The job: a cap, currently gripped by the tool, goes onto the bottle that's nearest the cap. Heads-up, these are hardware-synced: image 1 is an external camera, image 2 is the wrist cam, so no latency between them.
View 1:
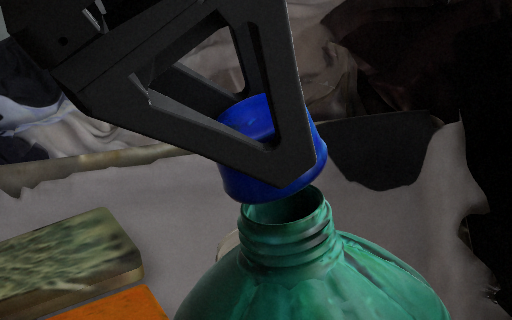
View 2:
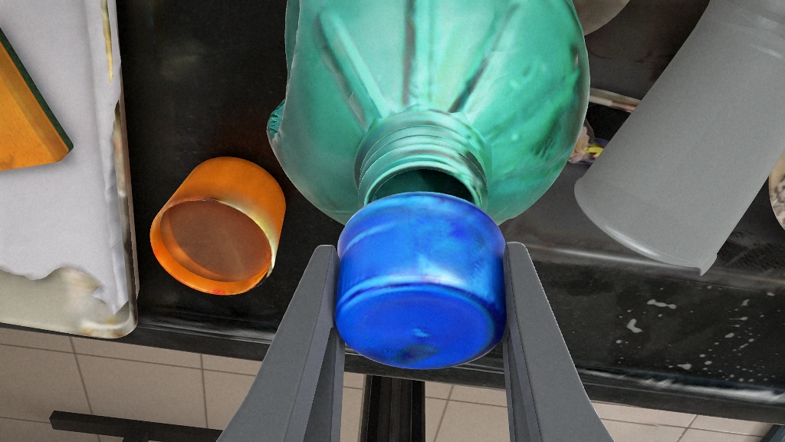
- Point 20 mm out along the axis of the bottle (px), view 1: [273, 148]
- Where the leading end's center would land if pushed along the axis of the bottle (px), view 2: [421, 216]
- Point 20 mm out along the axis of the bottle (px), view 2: [423, 274]
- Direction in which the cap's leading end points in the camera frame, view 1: [0.35, 0.80, 0.49]
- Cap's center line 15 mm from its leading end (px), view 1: [260, 132]
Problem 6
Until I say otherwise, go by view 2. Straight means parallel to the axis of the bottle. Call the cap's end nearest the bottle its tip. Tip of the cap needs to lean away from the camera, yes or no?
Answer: Yes
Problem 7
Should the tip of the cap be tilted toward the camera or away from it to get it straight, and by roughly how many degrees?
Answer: Away from the camera, 12°
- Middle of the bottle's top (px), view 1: [282, 202]
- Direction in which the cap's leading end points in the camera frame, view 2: [0.04, -0.75, 0.66]
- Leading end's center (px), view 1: [276, 171]
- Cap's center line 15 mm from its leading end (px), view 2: [420, 308]
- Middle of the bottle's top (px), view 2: [422, 216]
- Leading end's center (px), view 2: [421, 248]
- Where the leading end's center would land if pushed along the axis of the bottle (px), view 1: [281, 202]
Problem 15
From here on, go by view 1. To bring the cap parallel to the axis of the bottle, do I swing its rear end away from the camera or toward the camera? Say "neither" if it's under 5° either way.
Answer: neither
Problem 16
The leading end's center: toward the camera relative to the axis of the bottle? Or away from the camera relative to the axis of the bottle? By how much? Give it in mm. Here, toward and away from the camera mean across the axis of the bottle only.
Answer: 0.4 mm away
